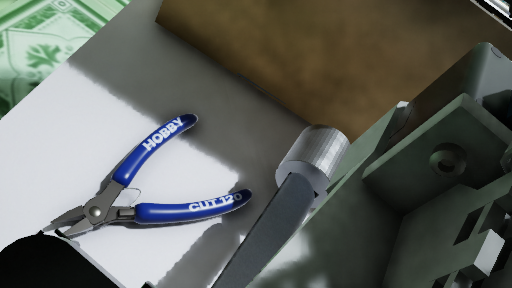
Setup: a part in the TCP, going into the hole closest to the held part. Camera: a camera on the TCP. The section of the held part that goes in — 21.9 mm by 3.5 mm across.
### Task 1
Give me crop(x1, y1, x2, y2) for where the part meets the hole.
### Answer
crop(210, 100, 370, 260)
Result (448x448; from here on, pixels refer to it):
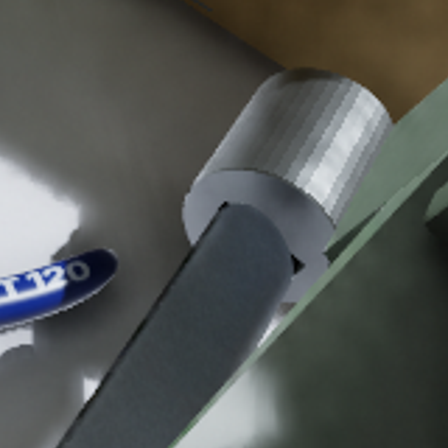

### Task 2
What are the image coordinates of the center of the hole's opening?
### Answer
[260, 238]

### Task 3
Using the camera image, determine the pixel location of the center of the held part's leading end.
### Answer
[268, 225]

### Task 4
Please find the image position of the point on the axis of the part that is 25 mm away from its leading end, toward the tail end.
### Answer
[229, 288]

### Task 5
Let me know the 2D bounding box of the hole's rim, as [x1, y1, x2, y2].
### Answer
[215, 200, 306, 275]

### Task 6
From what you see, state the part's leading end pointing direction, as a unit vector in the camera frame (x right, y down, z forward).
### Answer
[0.40, -0.45, 0.80]

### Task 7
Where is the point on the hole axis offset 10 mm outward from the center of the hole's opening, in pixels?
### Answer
[243, 266]

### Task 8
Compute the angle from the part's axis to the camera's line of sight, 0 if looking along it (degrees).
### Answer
37

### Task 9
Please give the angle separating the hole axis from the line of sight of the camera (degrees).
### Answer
47

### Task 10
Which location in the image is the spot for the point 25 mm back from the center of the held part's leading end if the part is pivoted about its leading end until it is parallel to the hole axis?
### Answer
[223, 301]

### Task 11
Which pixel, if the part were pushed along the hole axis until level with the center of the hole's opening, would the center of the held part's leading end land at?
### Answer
[274, 215]

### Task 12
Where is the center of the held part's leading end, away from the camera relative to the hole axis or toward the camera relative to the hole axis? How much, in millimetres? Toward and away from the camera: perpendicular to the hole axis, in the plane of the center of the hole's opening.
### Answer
8.6 mm toward

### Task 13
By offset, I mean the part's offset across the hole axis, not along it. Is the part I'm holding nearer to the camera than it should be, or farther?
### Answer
It's nearer than it should be.

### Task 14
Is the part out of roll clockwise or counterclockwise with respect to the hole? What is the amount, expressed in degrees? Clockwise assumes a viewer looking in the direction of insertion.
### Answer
10 deg clockwise

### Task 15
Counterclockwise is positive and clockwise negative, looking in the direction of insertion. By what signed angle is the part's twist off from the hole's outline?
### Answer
-10°

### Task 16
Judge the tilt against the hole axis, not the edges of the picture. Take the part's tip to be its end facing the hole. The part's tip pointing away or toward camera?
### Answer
away

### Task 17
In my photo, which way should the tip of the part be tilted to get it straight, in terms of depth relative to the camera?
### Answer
Toward the camera

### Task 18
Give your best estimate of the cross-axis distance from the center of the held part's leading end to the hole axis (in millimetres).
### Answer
8.6
